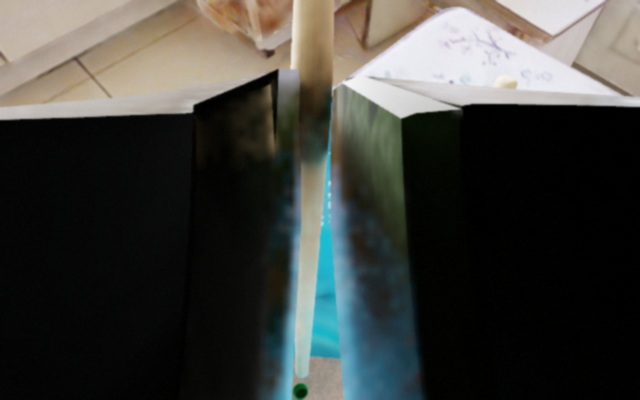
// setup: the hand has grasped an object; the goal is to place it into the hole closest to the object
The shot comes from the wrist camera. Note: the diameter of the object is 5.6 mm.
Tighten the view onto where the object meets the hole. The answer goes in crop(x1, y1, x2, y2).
crop(260, 300, 360, 400)
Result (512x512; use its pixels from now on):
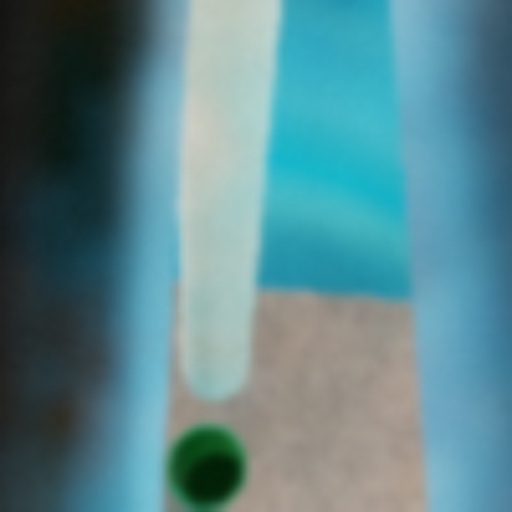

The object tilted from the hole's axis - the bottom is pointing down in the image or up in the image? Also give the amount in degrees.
down, 1.1°

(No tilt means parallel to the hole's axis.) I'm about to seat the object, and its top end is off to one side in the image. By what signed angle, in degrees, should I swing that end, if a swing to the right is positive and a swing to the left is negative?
-4.2°

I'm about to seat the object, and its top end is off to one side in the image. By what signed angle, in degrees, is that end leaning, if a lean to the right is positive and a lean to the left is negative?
4.2°

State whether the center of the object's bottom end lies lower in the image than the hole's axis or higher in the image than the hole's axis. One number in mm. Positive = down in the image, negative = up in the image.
-3.7

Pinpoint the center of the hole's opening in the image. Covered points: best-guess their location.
(206, 466)

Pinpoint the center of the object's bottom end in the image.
(215, 369)

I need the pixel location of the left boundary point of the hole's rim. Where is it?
(170, 466)

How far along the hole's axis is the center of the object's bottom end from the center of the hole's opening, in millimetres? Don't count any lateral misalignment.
Unclear when looking along the axis: about 23 to 49 mm. A side view would help.

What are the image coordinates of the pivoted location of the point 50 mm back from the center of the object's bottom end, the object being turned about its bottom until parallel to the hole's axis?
(165, 231)

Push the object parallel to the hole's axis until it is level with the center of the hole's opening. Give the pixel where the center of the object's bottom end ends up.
(235, 425)
